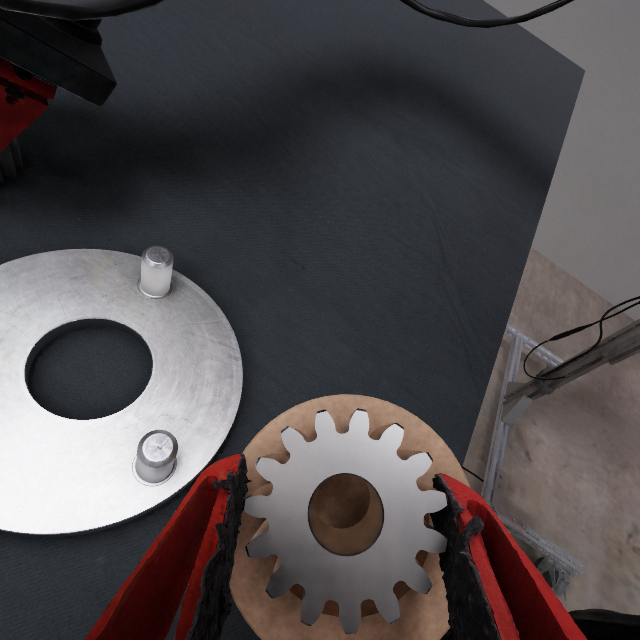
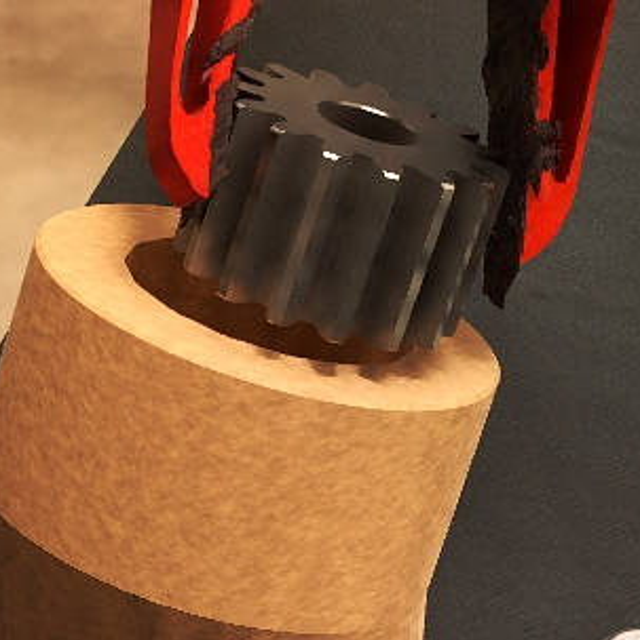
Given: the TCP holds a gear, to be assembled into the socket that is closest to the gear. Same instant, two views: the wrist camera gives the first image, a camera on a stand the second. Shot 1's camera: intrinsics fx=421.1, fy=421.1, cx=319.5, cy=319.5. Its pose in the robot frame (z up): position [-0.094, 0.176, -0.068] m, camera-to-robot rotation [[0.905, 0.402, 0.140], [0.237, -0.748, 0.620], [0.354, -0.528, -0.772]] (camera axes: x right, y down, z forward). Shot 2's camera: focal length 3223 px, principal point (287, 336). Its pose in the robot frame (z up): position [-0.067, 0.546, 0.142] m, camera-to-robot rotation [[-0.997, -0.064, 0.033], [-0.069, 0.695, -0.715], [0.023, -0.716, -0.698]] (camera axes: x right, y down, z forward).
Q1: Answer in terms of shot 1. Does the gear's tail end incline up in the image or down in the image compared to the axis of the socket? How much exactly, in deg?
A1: up, 1°

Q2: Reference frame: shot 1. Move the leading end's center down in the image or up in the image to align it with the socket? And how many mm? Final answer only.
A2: down, 8.3 mm

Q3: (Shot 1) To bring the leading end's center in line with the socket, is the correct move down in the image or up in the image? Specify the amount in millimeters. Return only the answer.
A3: down, 8.3 mm
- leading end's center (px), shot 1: (341, 496)
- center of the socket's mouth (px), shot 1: (348, 526)
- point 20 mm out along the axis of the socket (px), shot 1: (354, 546)
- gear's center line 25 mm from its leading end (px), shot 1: (345, 513)
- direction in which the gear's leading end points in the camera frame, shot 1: [0.01, 0.27, 0.96]
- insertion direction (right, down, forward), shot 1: [0.01, 0.25, 0.97]
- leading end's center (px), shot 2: (314, 285)
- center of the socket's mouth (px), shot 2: (270, 299)
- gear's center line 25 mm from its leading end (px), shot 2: (367, 126)
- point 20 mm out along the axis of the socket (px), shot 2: (310, 173)
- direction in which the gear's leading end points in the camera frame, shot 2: [-0.30, 0.89, 0.34]
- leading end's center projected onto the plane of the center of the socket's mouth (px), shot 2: (301, 324)
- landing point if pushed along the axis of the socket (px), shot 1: (340, 493)

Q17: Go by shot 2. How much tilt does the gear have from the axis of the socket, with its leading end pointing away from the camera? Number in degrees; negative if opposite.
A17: 1
